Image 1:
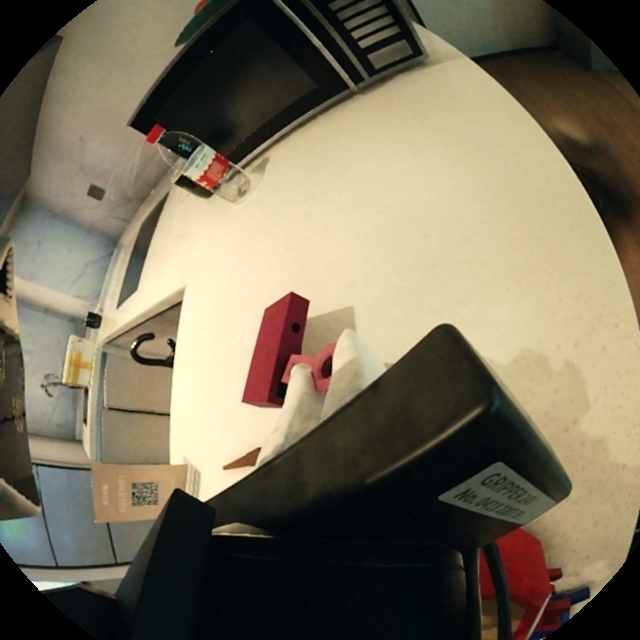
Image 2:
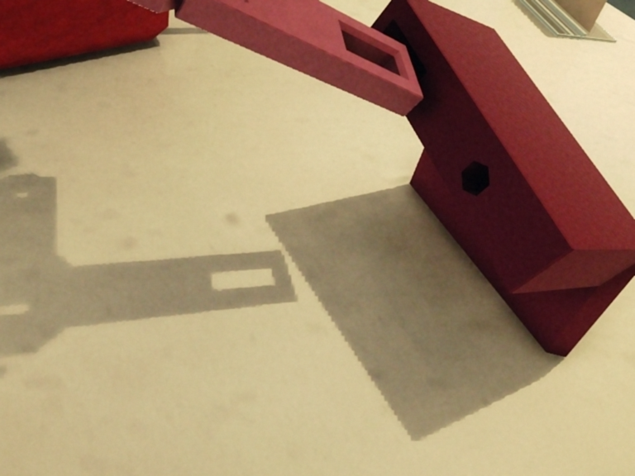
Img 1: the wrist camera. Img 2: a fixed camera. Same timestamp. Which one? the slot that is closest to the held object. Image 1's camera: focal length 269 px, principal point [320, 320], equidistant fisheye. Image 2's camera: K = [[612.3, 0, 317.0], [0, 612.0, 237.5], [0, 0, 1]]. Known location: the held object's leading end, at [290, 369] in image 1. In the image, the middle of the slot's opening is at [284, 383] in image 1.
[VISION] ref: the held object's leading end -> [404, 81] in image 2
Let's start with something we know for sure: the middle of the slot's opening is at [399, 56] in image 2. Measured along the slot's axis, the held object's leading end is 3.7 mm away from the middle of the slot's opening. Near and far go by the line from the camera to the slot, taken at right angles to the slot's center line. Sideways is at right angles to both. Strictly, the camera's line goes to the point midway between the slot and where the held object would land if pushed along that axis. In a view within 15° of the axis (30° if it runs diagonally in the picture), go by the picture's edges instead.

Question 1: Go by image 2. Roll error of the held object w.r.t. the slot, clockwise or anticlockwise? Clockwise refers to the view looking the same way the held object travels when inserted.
Clockwise
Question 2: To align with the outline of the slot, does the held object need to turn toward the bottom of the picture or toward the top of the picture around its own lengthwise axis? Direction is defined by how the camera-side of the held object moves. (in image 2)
Up
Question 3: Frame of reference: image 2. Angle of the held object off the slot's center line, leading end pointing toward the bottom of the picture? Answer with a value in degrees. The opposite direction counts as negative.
+8
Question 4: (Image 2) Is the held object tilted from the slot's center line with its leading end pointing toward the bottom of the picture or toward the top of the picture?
Down
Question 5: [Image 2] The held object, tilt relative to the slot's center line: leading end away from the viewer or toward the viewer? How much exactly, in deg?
Toward, 11 degrees
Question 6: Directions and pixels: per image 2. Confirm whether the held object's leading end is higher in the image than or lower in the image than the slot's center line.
Lower
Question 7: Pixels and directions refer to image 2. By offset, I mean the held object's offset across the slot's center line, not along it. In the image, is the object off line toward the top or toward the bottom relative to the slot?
Toward the bottom
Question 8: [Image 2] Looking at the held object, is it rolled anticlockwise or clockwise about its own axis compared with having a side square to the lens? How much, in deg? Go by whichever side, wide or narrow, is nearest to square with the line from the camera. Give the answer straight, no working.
Clockwise, 30 degrees
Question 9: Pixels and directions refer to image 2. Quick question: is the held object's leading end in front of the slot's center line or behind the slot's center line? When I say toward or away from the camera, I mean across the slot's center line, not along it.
In front
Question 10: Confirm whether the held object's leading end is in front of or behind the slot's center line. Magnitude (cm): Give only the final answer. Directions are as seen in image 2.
In front, 0.81 cm
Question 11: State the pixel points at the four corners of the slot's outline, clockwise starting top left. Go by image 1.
[282, 367], [292, 371], [287, 400], [276, 396]
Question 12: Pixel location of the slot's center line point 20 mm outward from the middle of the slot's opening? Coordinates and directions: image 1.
[300, 381]
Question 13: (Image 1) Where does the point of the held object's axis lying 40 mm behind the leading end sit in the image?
[323, 375]
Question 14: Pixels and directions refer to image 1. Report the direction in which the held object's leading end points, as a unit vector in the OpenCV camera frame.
[-0.55, 0.07, 0.83]
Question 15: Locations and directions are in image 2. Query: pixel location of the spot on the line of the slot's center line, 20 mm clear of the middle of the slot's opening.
[347, 40]
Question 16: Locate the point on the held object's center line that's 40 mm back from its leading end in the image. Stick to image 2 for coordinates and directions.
[278, 19]
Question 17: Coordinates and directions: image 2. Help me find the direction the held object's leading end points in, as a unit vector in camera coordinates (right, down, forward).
[0.80, 0.20, 0.56]
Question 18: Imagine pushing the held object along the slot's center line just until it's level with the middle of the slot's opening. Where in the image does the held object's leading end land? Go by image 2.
[414, 83]
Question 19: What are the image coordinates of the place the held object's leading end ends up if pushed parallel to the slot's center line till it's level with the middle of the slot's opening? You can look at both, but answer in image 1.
[288, 370]
